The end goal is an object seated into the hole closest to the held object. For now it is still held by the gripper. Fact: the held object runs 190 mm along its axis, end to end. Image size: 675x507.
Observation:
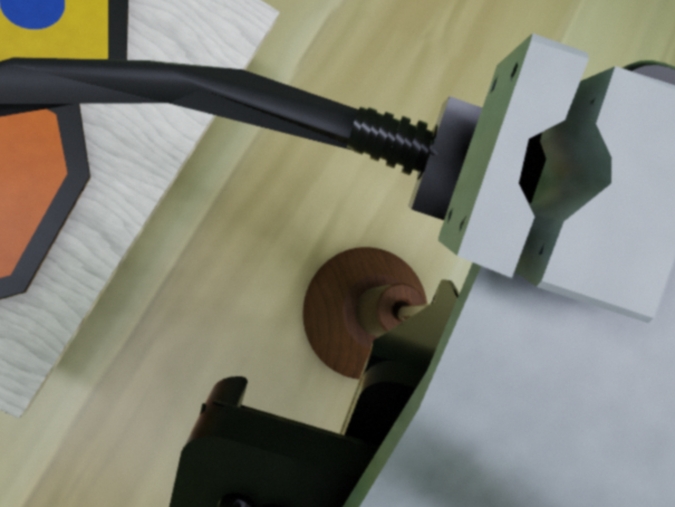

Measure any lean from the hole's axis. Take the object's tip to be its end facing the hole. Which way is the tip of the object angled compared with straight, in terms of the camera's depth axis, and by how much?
Away from the camera, 13°
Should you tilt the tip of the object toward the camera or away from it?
toward
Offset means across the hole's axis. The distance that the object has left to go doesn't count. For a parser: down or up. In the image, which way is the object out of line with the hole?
down
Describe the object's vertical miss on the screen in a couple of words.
Too far down
